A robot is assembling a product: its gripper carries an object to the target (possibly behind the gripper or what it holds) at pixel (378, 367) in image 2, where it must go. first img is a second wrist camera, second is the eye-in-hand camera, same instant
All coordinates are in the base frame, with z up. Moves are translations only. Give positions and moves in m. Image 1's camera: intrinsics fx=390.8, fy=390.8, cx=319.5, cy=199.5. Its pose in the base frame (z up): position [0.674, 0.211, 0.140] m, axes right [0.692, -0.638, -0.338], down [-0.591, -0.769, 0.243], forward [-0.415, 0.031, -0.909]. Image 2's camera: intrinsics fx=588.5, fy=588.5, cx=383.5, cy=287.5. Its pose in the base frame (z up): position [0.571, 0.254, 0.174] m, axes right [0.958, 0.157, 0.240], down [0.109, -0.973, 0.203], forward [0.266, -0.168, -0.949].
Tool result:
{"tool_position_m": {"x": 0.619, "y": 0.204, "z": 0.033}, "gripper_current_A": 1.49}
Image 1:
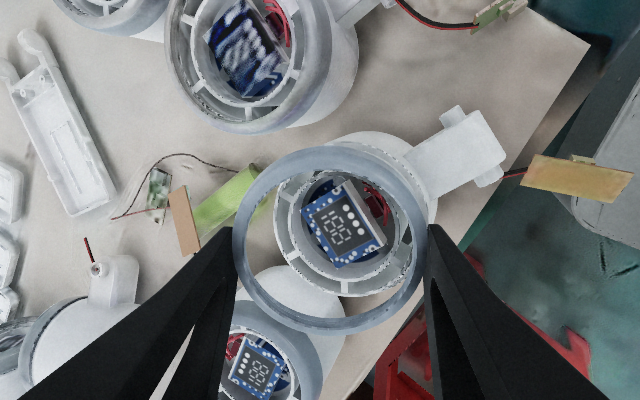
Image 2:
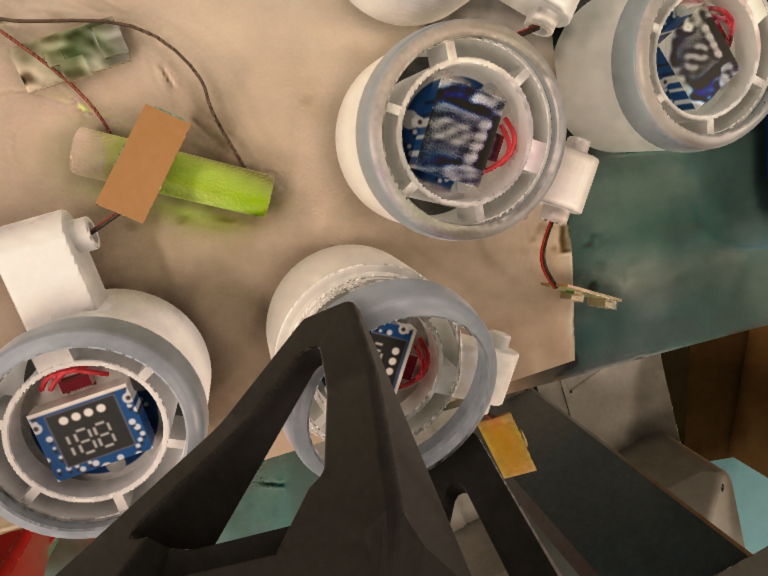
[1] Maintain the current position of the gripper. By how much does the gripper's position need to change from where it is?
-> {"x": 0.000, "y": 0.000, "z": 0.000}
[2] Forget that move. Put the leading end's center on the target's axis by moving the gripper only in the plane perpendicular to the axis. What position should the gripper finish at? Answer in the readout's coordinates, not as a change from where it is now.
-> {"x": 0.619, "y": 0.204, "z": 0.033}
